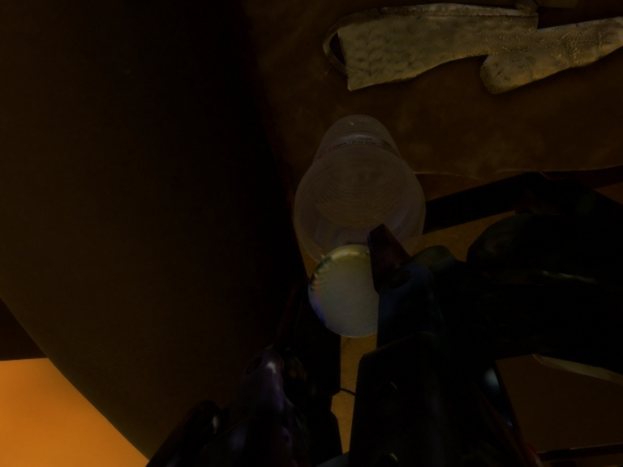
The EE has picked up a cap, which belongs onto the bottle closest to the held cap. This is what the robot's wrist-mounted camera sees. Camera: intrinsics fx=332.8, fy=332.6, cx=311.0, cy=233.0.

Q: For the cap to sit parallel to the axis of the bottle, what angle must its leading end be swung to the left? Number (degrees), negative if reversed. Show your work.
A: Leading end at [355, 286]
10 mm back along its center line: [351, 295]
If it were straight, that would be at [355, 304]
The difference has a component of 4.4 px to the left
At about 3.2 px/mm, that's 4.4 / 3.2 = 1.4 mm
Its back end leans asin(1.4 / 10) = 8° that way, so its leading end points to the right
Answer: 8
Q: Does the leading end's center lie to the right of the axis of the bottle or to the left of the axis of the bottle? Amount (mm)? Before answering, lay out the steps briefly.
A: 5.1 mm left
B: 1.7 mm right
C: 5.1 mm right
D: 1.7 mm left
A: Leading end at [355, 286], bottle at [359, 261]
Gap along the axis ≈ 15.2 mm
Pushed straight on, it lands at [355, 262]
Its miss has a component of 4.4 px to the left
Scale that way ≈ 2.64 px/mm
Offset = 4.4 / 2.64 = 1.7 mm
Answer: D
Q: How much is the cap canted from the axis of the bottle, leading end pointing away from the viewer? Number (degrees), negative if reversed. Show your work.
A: Leading end at [355, 286]
10 mm back along its center line: [351, 295]
If it were straight, that would be at [355, 304]
The difference has a component of 7.9 px toward the viewer
At about 2.55 px/mm, that's 7.9 / 2.55 = 3.1 mm
Its back end leans asin(3.1 / 10) = 18° that way, so its leading end points away from the viewer
Answer: 18
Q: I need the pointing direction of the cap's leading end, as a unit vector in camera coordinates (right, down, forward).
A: [0.26, -0.15, 0.95]
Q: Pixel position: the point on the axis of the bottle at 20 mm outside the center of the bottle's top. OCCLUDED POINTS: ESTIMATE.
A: [360, 293]
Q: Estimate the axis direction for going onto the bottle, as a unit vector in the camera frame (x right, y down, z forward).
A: [0.11, -0.45, 0.89]
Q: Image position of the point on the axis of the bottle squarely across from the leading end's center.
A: [360, 285]
